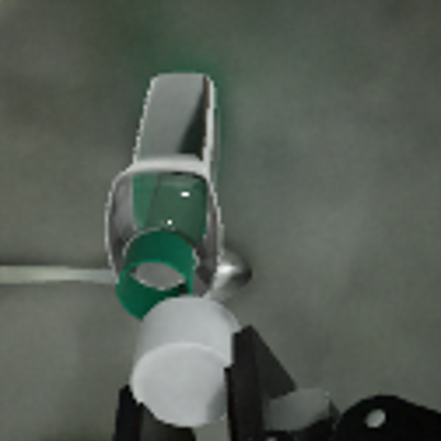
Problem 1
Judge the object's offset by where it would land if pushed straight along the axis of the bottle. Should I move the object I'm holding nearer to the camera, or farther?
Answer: I should move it farther.
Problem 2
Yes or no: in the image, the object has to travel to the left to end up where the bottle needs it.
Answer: Yes
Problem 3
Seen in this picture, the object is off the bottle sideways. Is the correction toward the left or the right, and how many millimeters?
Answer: Toward the left, 10.2 mm
